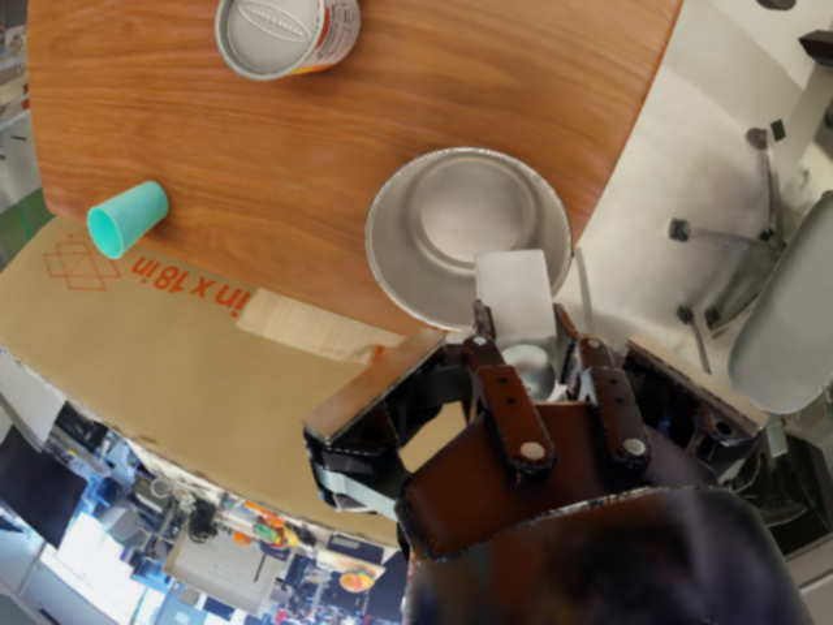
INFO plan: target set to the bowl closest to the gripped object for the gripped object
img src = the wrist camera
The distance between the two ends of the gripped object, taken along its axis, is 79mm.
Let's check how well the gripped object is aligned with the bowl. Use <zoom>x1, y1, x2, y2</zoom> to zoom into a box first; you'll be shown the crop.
<zoom>280, 0, 760, 480</zoom>
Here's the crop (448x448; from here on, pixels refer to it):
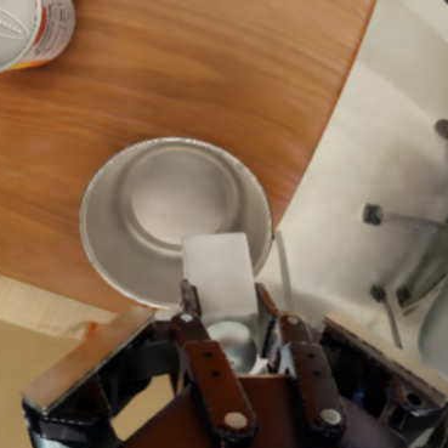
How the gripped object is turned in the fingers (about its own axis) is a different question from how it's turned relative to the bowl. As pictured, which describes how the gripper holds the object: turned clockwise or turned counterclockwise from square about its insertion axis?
It's held turned counterclockwise from square.
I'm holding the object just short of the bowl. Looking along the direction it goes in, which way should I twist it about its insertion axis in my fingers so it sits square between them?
Clockwise
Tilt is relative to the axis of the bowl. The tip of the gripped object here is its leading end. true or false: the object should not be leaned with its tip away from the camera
false
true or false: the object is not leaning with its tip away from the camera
true
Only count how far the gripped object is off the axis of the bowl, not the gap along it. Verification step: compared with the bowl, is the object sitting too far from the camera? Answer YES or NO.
YES
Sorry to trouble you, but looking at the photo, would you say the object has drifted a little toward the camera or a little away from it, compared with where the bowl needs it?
away
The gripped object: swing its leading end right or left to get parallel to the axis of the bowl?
Right
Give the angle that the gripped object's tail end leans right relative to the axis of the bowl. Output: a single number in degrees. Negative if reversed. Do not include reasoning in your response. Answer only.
+6
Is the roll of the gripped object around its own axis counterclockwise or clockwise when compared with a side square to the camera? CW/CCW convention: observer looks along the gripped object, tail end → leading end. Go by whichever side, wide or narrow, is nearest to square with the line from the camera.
Clockwise
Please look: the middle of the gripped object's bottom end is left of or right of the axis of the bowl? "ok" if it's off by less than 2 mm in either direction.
Right
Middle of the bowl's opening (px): (174, 235)
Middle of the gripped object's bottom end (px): (213, 258)
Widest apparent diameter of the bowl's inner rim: 188 px
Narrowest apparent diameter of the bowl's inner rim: 165 px
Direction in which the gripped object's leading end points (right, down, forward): [0.08, -0.69, 0.72]
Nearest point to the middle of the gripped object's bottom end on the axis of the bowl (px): (172, 247)
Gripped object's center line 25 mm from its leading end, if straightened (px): (214, 285)
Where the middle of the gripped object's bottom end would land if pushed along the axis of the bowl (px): (213, 245)
